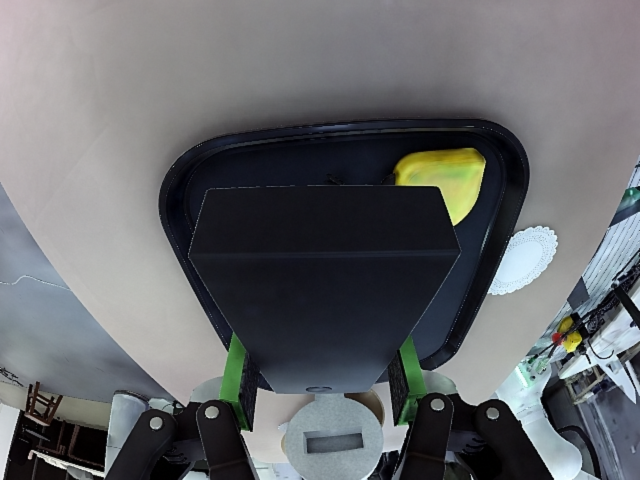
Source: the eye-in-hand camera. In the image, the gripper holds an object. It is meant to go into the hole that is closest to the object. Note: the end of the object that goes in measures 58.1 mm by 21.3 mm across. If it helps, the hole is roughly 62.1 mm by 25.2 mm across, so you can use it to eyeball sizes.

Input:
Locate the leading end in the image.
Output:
(321, 378)

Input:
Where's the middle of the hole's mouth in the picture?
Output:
(333, 440)

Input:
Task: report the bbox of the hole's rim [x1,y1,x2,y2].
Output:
[302, 425, 365, 454]

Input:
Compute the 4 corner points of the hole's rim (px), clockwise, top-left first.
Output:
(302, 431), (362, 425), (365, 448), (303, 454)

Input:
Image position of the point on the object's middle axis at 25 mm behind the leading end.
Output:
(321, 368)

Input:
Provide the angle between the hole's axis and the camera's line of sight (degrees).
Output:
13

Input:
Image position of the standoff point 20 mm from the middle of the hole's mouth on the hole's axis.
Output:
(332, 436)

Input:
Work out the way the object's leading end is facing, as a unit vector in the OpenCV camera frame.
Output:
[0.00, 0.61, 0.79]

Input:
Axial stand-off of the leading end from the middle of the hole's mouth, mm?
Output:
Hard to tell from nearly end-on: about 133 to 168 mm. A side view would settle it.

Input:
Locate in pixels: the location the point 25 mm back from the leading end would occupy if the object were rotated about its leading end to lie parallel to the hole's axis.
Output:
(318, 360)

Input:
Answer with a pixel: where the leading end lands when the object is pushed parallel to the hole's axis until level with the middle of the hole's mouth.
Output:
(333, 434)

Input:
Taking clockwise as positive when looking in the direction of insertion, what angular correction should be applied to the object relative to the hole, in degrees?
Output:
-4°

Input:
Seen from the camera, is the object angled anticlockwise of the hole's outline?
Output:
No

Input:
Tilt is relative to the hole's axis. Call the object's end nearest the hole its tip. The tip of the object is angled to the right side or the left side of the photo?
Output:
It is angled to the left side.

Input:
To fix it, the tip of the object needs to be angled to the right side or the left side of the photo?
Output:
It needs to be angled to the right side.

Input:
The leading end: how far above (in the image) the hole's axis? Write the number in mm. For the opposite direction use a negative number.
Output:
7

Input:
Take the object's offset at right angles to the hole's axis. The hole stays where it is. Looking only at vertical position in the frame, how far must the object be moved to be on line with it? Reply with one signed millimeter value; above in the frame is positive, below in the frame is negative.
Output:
-7 mm

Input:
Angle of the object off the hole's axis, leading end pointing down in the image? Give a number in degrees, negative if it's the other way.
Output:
-11

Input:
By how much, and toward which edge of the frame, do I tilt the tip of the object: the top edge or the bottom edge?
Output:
11° toward the bottom edge
